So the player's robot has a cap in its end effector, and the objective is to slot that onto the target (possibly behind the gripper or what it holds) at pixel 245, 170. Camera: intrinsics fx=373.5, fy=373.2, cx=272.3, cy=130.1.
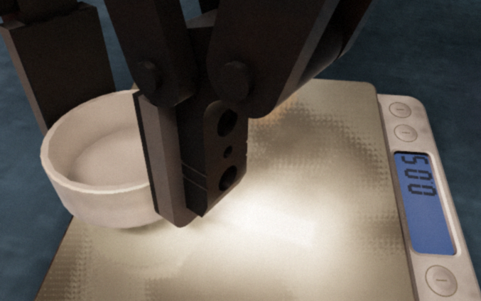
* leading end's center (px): (136, 172)
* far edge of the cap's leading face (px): (134, 128)
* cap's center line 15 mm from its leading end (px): (124, 134)
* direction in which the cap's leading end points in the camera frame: [-0.03, 0.75, 0.66]
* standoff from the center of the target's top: 9 mm
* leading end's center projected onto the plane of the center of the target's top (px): (143, 190)
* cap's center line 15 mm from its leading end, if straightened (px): (123, 139)
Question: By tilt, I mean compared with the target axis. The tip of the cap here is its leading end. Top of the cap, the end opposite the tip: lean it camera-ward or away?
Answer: Camera-ward
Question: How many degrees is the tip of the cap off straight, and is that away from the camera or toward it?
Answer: 7°, toward the camera
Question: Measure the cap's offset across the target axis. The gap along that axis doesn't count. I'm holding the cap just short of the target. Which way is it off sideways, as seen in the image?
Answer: Left.
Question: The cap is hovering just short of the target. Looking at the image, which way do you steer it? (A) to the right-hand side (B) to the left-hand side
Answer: A
